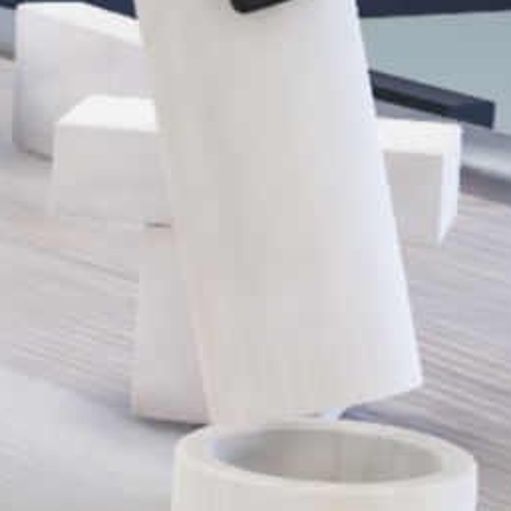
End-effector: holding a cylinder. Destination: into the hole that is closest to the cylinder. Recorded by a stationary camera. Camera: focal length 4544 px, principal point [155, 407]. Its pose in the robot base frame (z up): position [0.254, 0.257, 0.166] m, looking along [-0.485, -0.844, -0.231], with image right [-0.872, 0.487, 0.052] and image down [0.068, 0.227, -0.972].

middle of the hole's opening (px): [326, 451]
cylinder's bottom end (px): [317, 402]
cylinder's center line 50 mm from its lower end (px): [251, 48]
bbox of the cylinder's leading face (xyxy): [211, 380, 422, 424]
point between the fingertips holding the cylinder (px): [245, 6]
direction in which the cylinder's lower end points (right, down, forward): [0.18, 0.98, 0.09]
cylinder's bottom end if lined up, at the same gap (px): [330, 402]
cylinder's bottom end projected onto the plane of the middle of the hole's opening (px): [313, 451]

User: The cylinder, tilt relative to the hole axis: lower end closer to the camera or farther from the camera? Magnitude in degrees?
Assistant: closer, 8°

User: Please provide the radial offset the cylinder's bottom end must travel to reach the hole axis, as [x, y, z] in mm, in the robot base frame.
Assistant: [-1.8, 0.6, 0.0]

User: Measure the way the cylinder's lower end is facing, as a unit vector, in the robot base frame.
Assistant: [-0.14, 0.24, -0.96]

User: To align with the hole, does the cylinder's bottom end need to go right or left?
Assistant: right

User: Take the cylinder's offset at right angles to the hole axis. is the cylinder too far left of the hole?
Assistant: yes

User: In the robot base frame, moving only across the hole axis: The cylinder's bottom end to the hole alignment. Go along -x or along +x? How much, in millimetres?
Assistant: -x, 1.8 mm

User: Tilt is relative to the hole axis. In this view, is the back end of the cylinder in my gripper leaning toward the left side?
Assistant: Yes

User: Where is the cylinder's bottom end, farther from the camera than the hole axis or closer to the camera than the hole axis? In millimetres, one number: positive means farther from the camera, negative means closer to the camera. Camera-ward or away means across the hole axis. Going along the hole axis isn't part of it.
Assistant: -0.5
